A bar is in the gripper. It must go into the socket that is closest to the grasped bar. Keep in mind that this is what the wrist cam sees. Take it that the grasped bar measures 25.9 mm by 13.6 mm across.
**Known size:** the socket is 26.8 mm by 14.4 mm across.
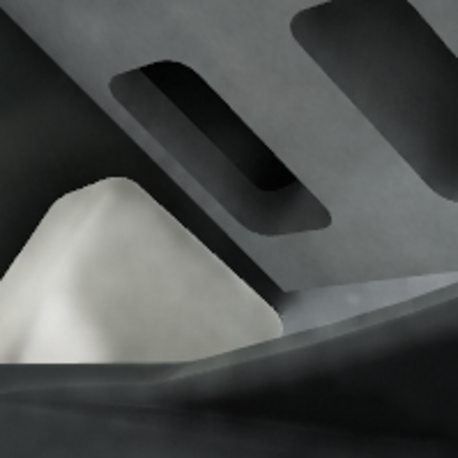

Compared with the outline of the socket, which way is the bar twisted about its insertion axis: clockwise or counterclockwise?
It's twisted counterclockwise.

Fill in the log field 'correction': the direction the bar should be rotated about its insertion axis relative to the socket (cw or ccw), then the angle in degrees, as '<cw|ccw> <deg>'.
cw 5

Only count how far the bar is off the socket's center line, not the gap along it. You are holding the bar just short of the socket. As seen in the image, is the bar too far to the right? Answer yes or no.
Yes

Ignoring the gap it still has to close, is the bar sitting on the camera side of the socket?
No

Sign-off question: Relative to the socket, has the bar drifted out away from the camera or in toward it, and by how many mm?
Out away from the camera, 1.9 mm

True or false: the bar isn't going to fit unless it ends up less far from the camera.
True
